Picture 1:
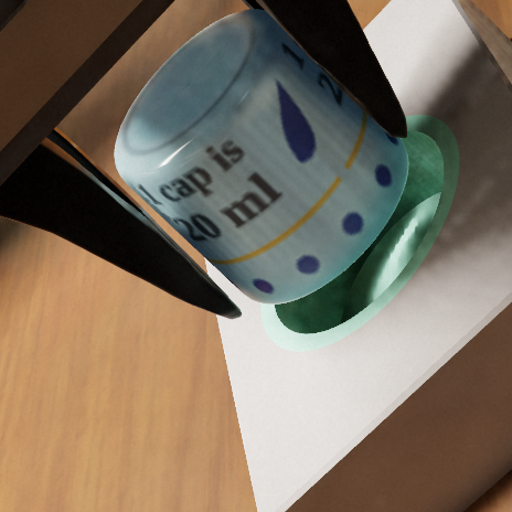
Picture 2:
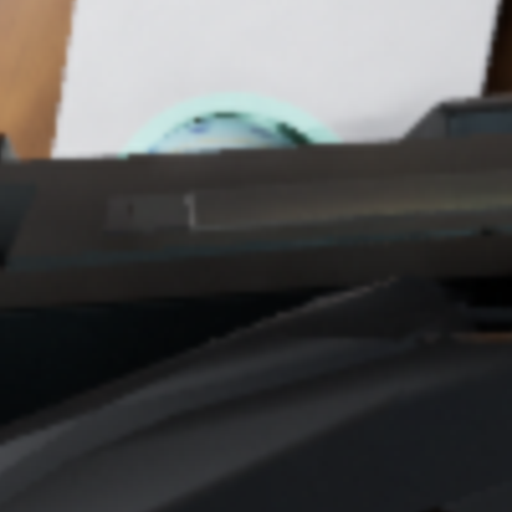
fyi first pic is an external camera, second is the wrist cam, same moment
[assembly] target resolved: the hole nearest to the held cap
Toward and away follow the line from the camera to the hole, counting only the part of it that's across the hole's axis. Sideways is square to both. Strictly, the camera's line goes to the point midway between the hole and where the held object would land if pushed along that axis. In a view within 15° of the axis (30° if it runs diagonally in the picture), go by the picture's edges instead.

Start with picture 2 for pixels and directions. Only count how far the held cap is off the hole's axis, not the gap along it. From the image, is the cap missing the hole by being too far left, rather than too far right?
Yes

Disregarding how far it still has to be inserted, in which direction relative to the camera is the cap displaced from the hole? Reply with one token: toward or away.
toward

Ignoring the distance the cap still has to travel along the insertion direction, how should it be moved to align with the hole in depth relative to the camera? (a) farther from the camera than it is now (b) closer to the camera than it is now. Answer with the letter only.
a

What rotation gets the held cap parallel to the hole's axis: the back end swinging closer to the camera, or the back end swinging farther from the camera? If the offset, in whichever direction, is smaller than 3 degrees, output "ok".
ok

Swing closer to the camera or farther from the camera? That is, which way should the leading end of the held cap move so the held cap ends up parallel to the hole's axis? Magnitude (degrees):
Closer, 1 degree

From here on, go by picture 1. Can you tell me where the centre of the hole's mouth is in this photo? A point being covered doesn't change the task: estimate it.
(355, 230)

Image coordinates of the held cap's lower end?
(326, 219)

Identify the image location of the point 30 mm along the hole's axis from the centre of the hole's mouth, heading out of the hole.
(205, 115)

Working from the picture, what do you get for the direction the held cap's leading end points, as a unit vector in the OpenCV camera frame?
[0.57, 0.53, 0.63]

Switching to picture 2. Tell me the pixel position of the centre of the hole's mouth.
(236, 226)

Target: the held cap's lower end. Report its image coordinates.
(224, 224)

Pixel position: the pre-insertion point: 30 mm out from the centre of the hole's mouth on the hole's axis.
(220, 311)

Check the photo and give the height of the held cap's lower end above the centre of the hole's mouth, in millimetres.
4 mm

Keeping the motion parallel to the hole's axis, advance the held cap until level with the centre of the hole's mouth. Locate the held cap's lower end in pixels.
(226, 215)

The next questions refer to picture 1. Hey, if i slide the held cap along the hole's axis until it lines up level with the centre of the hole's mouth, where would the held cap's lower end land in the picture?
(344, 233)
